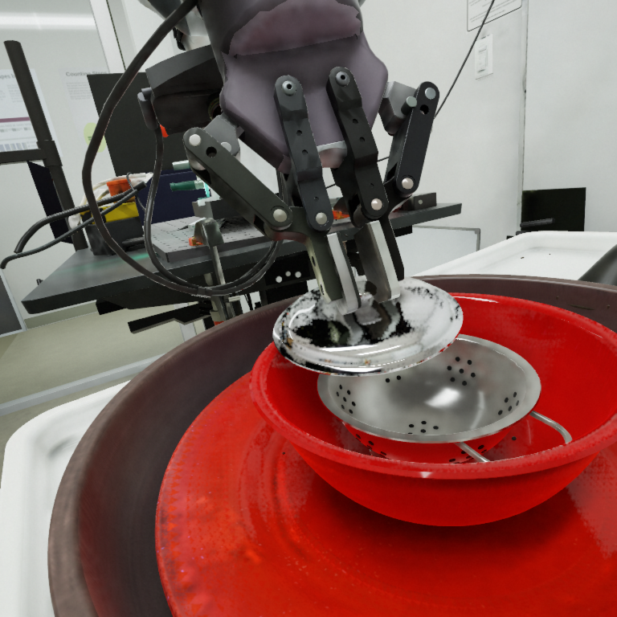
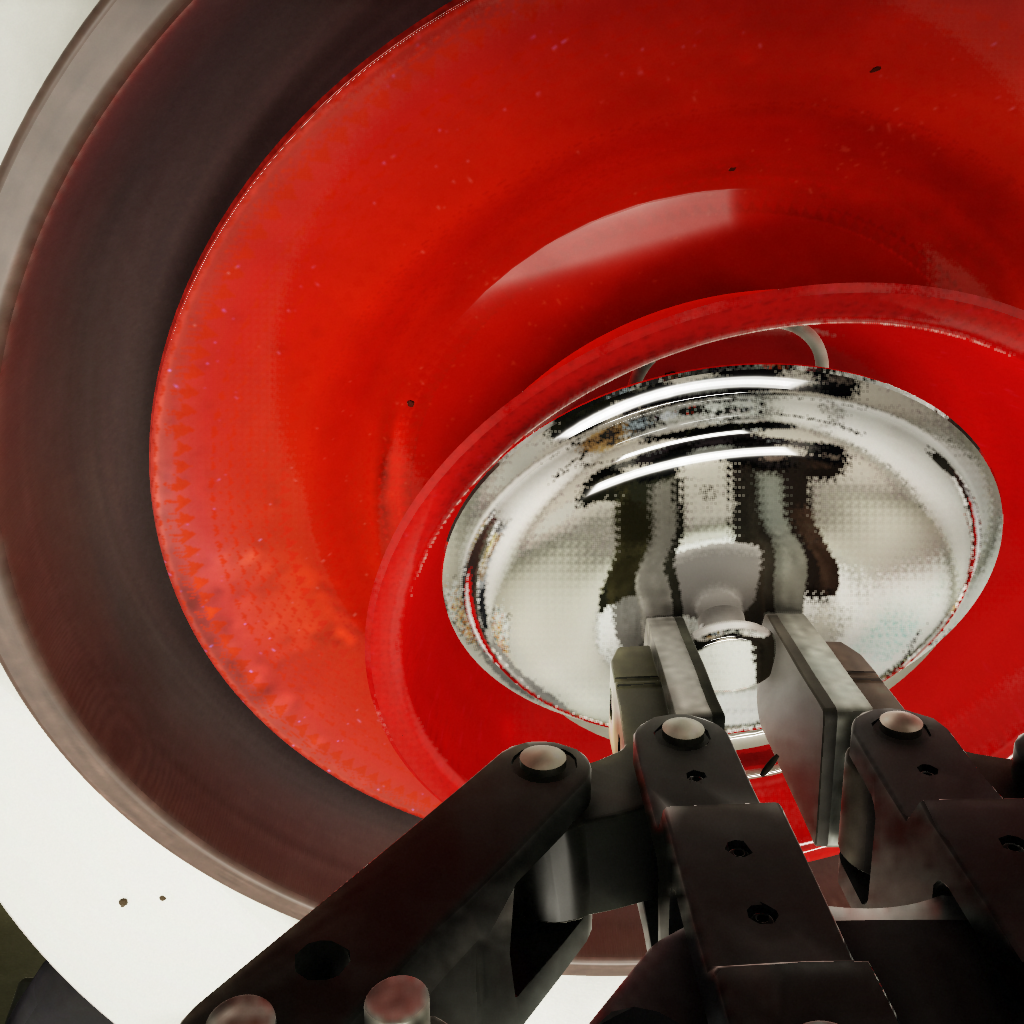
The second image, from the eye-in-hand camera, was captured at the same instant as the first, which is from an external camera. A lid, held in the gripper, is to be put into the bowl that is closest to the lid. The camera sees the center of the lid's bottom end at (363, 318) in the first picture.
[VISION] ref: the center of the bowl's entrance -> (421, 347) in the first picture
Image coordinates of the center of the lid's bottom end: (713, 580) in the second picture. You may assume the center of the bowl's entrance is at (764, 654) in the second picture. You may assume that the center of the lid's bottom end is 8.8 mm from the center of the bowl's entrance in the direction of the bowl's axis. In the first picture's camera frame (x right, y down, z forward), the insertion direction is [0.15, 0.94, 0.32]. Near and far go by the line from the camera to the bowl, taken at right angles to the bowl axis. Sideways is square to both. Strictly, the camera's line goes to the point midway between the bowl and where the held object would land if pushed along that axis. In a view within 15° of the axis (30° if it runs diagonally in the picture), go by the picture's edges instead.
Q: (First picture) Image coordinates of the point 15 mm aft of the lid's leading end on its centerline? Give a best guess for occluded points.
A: (360, 293)
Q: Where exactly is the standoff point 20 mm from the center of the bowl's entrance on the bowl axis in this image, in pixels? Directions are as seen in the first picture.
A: (418, 307)
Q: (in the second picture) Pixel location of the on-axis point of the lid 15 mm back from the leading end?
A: (726, 649)
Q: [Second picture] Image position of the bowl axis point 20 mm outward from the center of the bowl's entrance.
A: (793, 731)
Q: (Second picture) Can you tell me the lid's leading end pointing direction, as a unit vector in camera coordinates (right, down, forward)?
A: [-0.01, -0.72, 0.70]
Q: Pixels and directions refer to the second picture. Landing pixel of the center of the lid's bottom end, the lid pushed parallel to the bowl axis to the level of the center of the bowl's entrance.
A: (702, 549)
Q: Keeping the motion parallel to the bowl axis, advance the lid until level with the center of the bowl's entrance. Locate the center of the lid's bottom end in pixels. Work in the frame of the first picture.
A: (365, 334)
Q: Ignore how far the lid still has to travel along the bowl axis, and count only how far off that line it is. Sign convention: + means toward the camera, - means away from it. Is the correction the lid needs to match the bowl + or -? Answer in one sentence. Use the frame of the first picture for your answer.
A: The correction is +.
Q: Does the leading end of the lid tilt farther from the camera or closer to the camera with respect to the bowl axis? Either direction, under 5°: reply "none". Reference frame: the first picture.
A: farther
